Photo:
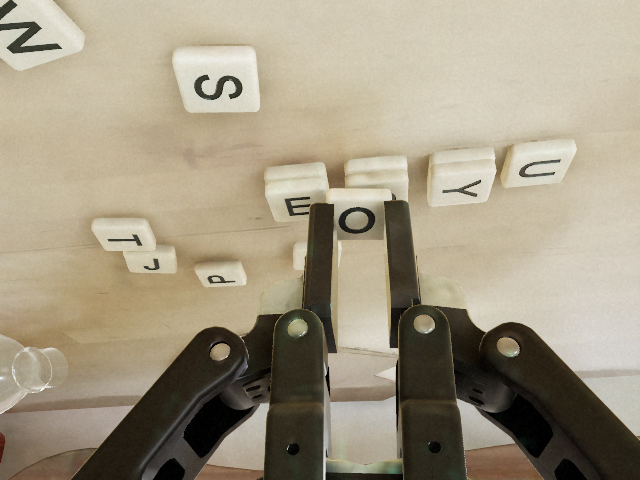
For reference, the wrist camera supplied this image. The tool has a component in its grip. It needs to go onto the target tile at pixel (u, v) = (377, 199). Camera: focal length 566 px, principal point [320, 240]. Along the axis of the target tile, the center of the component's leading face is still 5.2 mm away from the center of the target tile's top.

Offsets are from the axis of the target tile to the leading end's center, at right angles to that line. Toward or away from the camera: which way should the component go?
Away from the camera
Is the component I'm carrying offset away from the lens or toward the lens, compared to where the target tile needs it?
It's offset toward the lens.
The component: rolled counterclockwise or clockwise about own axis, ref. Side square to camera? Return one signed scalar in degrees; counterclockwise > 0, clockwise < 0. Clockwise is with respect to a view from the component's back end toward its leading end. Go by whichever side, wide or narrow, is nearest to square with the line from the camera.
-6.9
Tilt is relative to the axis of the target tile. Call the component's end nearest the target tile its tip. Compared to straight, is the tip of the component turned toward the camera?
No
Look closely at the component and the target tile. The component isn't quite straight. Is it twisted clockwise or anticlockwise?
clockwise
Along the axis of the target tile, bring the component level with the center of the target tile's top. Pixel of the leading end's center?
[355, 195]
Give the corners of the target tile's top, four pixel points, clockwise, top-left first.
[344, 186], [409, 180], [407, 211], [349, 217]
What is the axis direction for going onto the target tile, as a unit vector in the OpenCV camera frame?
[-0.04, -0.89, 0.45]
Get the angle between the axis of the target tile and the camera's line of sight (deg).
59.7 degrees
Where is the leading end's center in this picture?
[356, 210]
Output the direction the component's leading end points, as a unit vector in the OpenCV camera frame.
[-0.01, -0.76, 0.64]
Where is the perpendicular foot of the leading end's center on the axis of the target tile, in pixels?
[379, 214]
